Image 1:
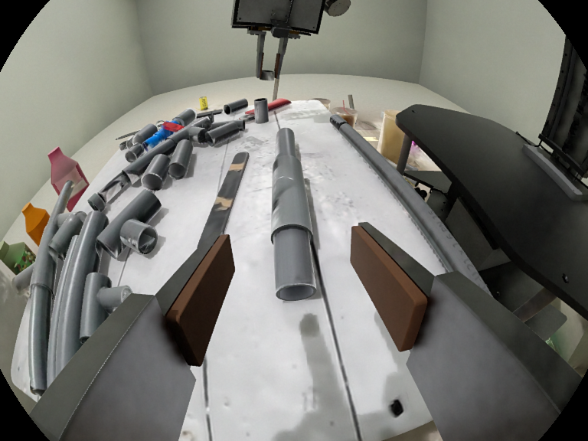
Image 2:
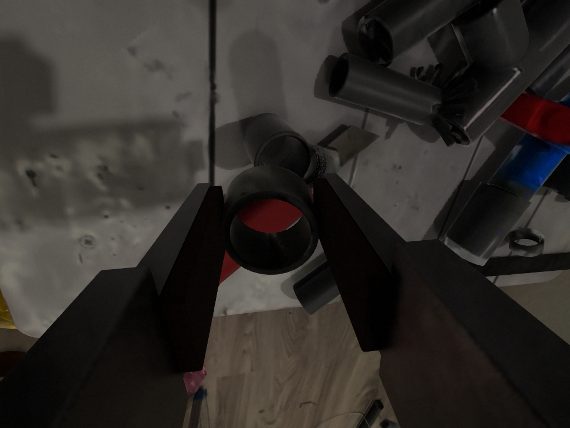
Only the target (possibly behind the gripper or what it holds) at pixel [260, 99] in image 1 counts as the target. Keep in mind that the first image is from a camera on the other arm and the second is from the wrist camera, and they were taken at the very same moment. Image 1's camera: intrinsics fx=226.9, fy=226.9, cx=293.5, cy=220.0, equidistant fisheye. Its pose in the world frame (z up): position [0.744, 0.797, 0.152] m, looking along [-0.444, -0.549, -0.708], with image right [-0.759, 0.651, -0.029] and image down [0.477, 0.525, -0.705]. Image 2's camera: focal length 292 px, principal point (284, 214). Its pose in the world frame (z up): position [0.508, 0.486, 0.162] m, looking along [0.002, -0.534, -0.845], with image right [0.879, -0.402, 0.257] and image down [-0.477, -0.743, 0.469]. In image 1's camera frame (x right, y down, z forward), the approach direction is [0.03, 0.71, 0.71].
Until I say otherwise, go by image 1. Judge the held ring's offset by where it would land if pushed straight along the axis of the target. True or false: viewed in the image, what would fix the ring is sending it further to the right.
False

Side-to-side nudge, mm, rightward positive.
-14 mm

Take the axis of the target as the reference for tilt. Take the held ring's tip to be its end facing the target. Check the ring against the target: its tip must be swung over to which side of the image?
Right

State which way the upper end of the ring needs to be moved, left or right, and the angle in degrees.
Left, 10 degrees

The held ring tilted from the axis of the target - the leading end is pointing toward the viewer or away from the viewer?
toward

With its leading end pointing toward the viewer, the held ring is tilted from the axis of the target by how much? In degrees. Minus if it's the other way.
3

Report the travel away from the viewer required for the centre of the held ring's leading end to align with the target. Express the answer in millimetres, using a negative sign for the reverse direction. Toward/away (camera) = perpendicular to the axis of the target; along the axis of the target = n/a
-2

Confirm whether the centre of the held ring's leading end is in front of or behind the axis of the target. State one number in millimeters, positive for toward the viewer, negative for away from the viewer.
-2

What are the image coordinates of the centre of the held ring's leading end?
(266, 79)

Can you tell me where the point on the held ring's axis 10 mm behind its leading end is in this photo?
(267, 74)

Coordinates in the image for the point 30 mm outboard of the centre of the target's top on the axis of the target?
(259, 84)

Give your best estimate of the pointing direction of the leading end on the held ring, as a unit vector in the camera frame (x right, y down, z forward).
[-0.14, 0.75, 0.65]

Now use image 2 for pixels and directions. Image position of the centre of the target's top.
(283, 161)

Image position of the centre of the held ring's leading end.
(269, 202)

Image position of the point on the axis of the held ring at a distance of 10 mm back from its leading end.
(270, 219)

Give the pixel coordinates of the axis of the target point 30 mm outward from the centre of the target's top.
(305, 189)

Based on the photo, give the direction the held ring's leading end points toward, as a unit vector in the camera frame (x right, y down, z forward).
[-0.08, -0.50, 0.86]

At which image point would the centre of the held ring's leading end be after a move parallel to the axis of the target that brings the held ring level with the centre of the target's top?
(250, 164)

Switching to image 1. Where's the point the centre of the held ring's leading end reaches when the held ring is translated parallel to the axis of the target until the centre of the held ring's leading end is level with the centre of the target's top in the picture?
(268, 98)

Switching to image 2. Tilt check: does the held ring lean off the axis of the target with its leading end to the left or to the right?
right
